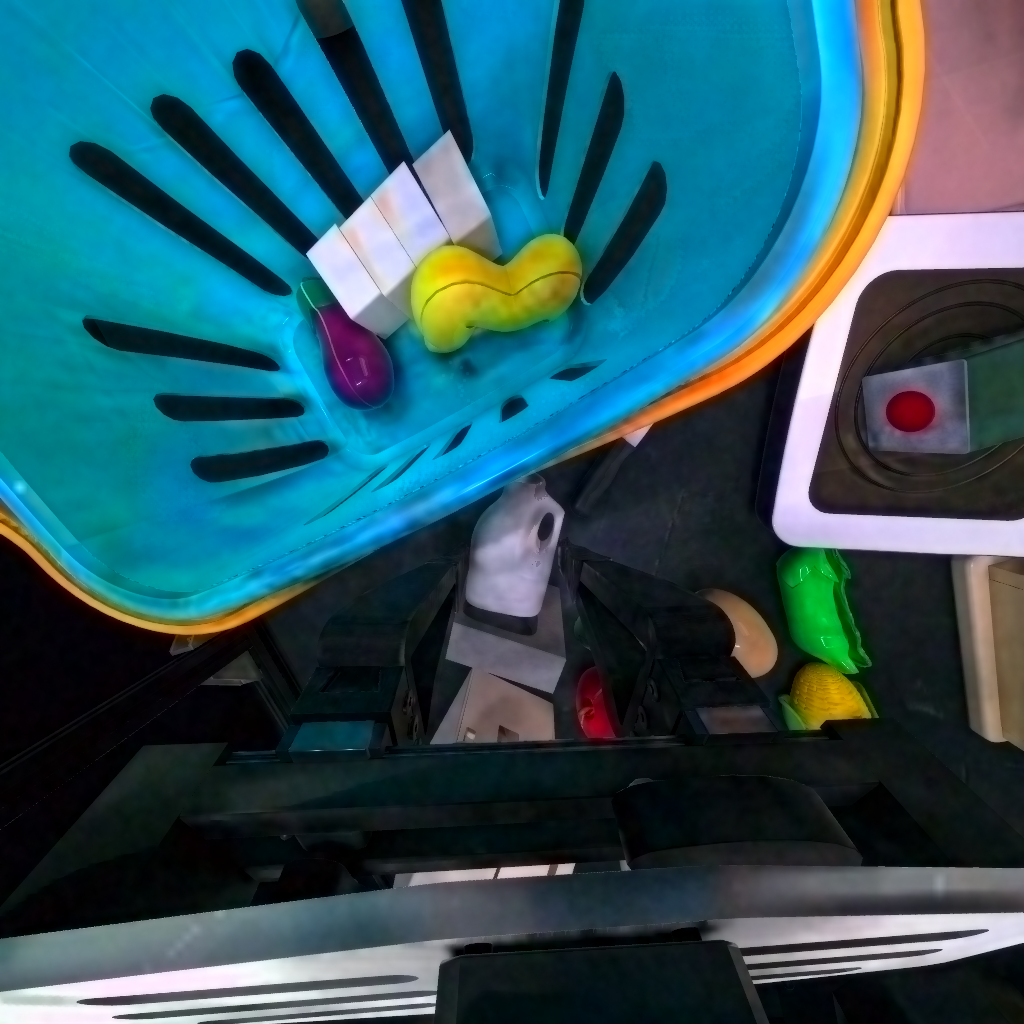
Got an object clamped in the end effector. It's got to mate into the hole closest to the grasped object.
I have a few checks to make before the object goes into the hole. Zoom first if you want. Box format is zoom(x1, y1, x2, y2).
zoom(380, 480, 610, 710)
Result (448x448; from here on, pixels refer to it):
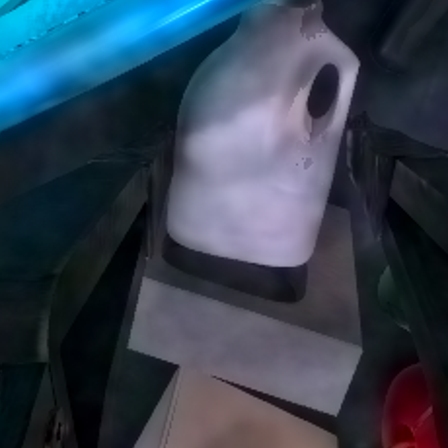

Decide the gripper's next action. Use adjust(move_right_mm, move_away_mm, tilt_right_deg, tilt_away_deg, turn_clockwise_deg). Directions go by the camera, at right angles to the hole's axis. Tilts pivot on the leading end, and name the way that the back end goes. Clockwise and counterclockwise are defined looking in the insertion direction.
adjust(1.2, 4.1, 5, 13, 0)

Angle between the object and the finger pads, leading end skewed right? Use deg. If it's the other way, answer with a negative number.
-7
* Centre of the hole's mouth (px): x=236, y=255
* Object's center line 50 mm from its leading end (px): x=270, y=72
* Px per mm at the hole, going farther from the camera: 1.9
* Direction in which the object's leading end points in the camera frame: [-0.15, 0.88, 0.46]
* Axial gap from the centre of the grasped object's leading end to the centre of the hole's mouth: 13 mm
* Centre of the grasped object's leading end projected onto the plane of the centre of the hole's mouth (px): x=230, y=262
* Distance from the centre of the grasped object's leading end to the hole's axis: 4 mm
